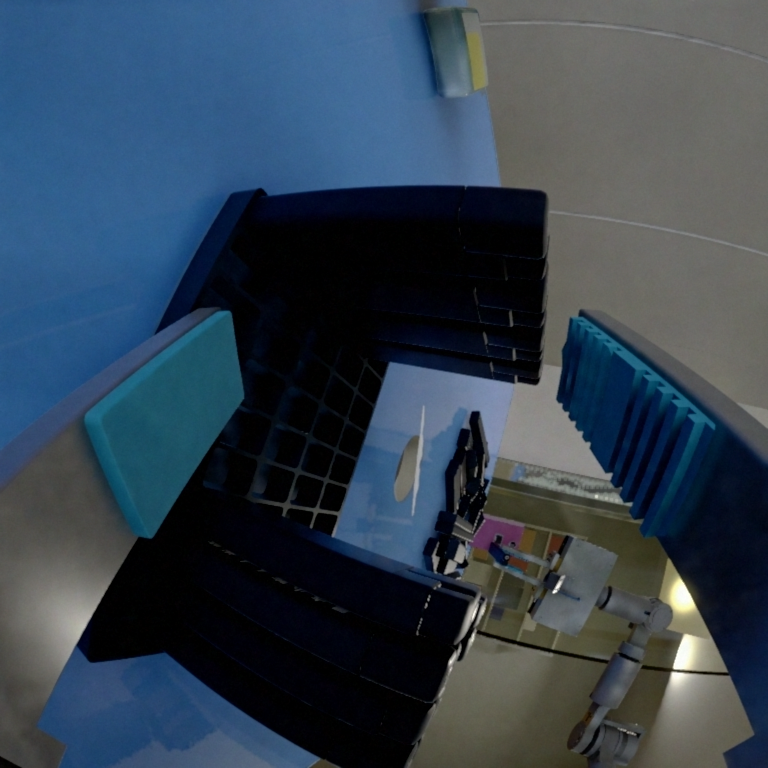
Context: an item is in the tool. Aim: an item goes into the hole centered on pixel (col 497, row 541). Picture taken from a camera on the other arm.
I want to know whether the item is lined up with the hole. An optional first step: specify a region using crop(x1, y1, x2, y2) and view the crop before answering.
crop(440, 500, 540, 600)
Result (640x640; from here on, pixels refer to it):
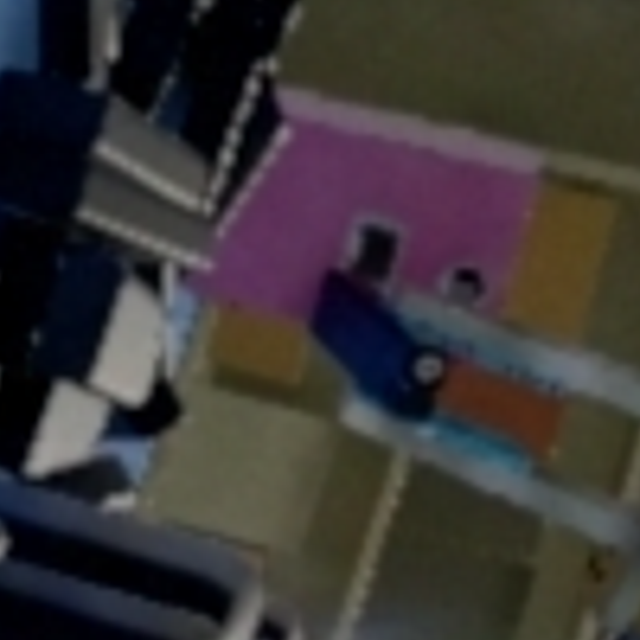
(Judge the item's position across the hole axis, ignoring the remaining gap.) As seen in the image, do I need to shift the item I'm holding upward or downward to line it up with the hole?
upward
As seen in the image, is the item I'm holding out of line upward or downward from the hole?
downward
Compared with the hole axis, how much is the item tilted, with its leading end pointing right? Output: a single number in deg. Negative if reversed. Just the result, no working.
-22
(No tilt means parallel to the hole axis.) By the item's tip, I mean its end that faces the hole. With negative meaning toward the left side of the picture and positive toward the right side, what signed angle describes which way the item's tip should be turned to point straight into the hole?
+22°
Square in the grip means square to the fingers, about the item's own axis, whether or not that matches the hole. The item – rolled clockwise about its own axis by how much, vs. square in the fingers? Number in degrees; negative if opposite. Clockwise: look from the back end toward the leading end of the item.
-10
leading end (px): (333, 303)
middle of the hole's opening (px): (370, 263)
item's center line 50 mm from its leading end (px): (388, 354)
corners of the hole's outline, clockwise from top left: (358, 220), (402, 231), (381, 306), (337, 295)
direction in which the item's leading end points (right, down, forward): [-0.01, 0.14, 0.99]
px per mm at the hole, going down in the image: 3.6
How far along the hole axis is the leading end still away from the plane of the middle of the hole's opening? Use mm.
Can't tell exactly from nearly end-on: probably 0 to 34 mm. A side view would help.
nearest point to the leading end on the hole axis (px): (368, 267)
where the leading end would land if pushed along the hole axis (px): (335, 299)
